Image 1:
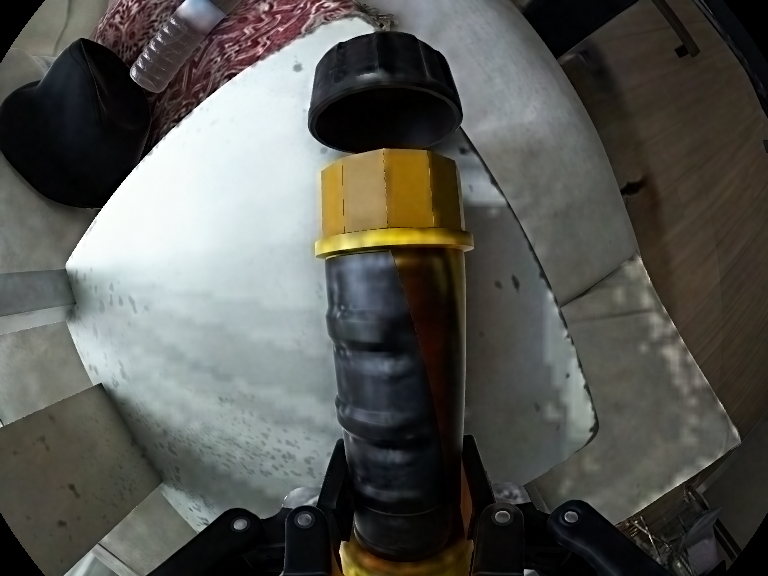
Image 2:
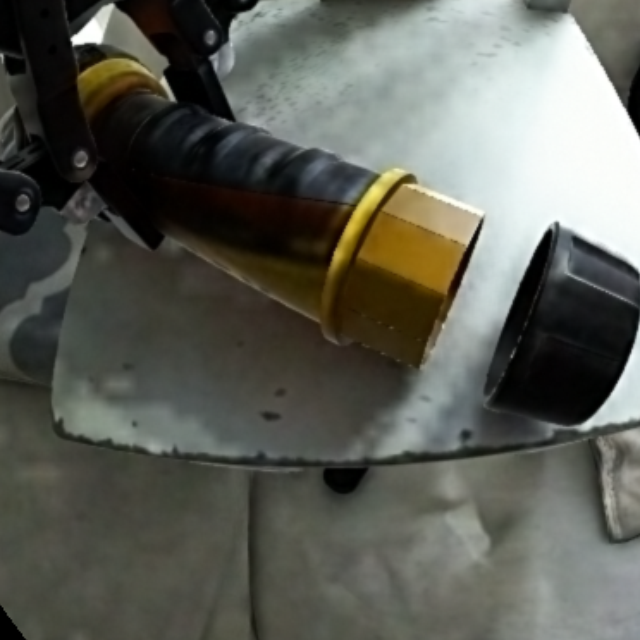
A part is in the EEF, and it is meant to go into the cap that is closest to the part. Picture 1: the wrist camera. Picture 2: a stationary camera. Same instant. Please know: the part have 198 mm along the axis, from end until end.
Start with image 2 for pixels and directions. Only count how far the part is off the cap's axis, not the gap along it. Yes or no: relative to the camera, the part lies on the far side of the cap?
Yes
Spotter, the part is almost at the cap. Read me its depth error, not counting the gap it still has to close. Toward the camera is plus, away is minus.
-2.2 mm
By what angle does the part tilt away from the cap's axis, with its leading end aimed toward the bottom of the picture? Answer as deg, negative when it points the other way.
1
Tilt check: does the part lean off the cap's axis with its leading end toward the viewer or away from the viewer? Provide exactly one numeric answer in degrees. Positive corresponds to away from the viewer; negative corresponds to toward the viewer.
0
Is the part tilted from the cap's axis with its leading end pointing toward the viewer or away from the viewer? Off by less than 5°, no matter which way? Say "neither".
neither
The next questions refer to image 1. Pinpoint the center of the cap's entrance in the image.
(385, 126)
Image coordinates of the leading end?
(390, 176)
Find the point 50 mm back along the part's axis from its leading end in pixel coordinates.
(398, 328)
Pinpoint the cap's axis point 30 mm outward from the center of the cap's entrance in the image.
(392, 210)
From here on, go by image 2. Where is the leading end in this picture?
(453, 292)
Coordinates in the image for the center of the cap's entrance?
(517, 312)
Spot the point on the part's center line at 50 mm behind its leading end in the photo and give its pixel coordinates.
(295, 224)
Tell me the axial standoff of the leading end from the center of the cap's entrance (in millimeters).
17.7 mm
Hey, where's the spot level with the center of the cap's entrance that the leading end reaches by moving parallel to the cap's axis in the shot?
(515, 316)
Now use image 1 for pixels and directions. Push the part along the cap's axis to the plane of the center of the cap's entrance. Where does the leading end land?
(386, 129)
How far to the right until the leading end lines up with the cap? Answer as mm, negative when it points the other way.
-0.1
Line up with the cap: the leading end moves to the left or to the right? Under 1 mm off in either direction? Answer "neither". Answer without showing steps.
neither
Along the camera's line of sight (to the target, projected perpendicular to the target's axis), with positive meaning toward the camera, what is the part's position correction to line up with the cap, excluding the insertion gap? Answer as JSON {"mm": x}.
{"mm": 2.5}
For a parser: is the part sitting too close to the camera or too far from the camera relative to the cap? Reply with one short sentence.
It is too far from the camera.
